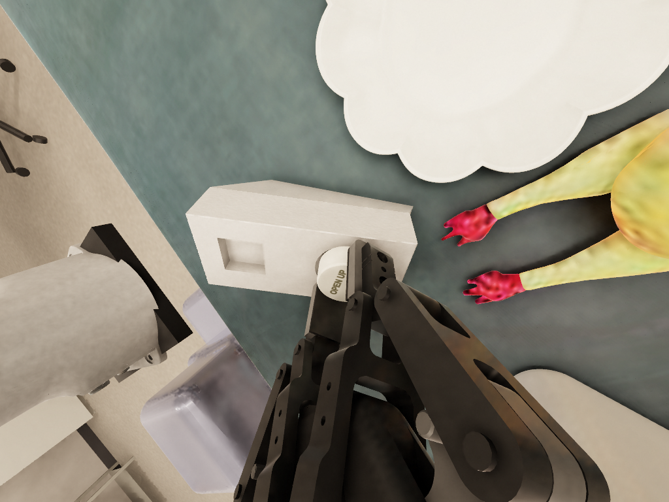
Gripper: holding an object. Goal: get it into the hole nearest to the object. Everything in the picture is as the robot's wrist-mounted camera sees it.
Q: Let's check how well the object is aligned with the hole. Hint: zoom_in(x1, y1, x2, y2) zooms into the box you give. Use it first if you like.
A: zoom_in(280, 210, 410, 340)
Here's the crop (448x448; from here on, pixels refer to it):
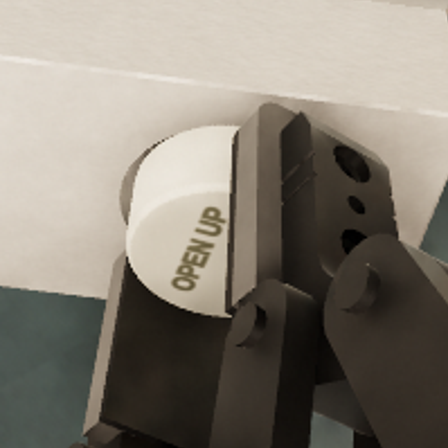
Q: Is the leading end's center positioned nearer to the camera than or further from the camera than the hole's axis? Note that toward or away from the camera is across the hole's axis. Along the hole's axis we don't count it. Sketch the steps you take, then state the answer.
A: Leading end at (227, 196), hole at (223, 207)
Gap along the axis ≈ 3.4 mm
Pushed straight in, it lands at (228, 182)
Its miss has a component of 25.7 px nearer to the camera
Scale that way ≈ 4.1 px/mm
Offset = 25.7 / 4.1 = 6.3 mm
Answer: nearer
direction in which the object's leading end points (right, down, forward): [0.09, -0.66, 0.75]
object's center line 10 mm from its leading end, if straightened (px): (225, 239)
